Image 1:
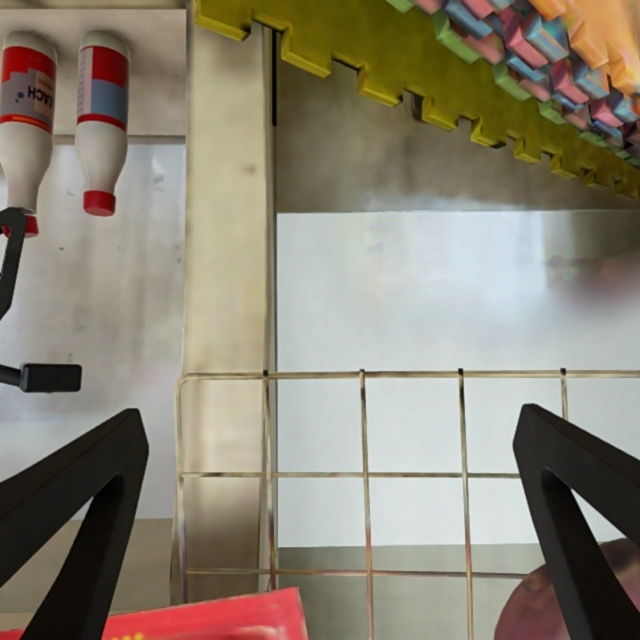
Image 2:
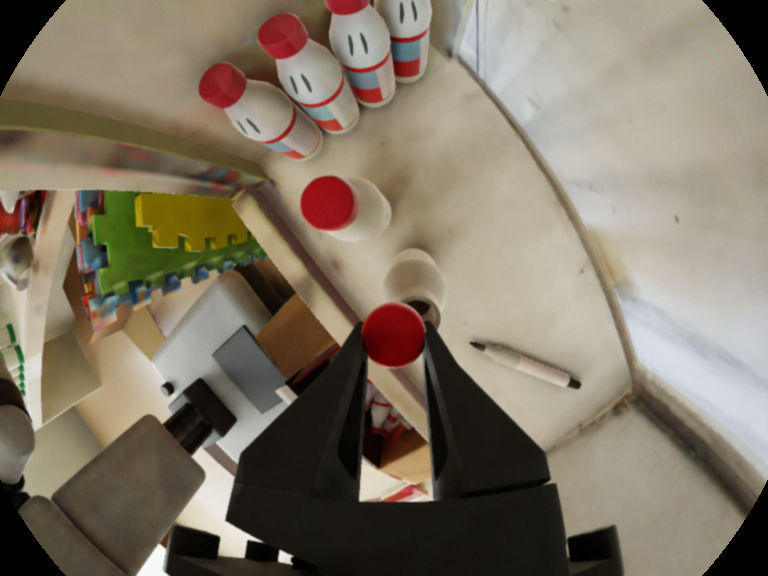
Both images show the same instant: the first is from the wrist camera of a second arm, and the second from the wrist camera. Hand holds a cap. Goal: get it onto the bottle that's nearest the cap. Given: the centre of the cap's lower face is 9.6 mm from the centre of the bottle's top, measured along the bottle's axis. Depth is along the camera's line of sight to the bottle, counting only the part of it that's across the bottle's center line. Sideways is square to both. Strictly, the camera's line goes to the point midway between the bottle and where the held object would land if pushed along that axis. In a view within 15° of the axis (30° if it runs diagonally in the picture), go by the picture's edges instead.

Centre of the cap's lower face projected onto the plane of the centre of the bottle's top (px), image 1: (19, 207)
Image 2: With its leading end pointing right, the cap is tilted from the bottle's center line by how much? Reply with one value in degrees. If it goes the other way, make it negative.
-1
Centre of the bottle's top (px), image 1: (22, 210)
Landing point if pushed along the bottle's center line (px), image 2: (395, 324)
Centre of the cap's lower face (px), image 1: (18, 218)
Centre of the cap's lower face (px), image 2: (394, 331)
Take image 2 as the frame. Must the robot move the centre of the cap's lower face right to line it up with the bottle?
Yes
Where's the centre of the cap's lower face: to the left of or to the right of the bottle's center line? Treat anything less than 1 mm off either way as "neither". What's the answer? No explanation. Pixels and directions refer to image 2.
Left
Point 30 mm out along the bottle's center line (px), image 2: (418, 345)
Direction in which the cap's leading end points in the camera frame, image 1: [-0.17, -0.98, -0.05]
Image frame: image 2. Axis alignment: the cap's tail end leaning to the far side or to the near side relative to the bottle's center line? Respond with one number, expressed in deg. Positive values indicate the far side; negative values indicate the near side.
-13
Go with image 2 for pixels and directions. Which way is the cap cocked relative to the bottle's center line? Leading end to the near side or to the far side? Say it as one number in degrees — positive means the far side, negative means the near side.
13
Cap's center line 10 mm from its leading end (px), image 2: (393, 335)
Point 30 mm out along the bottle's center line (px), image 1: (20, 246)
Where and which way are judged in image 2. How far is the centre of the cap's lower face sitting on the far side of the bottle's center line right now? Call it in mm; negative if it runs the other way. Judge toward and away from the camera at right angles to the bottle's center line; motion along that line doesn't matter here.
2.9
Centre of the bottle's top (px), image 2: (416, 318)
